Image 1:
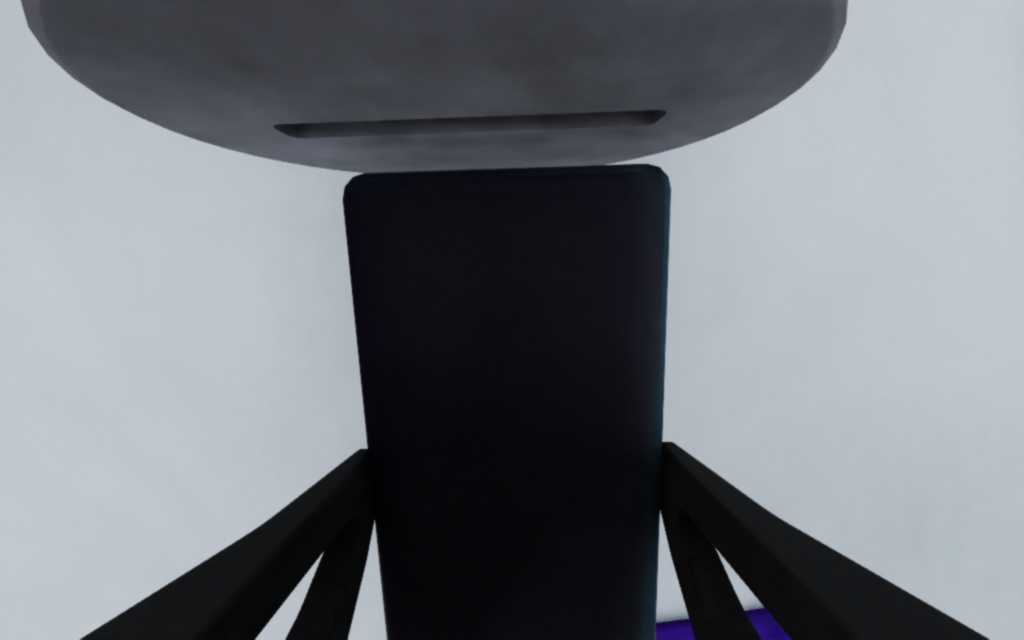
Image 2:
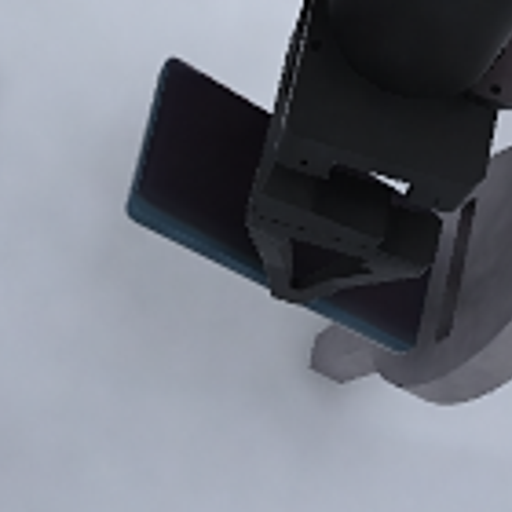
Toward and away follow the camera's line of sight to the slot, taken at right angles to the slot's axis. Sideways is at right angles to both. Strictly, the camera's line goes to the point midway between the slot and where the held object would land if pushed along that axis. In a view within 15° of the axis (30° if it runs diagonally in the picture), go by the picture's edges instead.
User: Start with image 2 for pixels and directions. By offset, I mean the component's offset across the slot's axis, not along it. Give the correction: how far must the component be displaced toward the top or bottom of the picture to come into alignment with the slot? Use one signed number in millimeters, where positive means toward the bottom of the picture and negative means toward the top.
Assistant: -12.6 mm

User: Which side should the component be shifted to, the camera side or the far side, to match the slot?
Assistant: The camera side, 4.5 mm.

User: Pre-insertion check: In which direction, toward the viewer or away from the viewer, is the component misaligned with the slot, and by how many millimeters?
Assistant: Away from the viewer, 4.5 mm
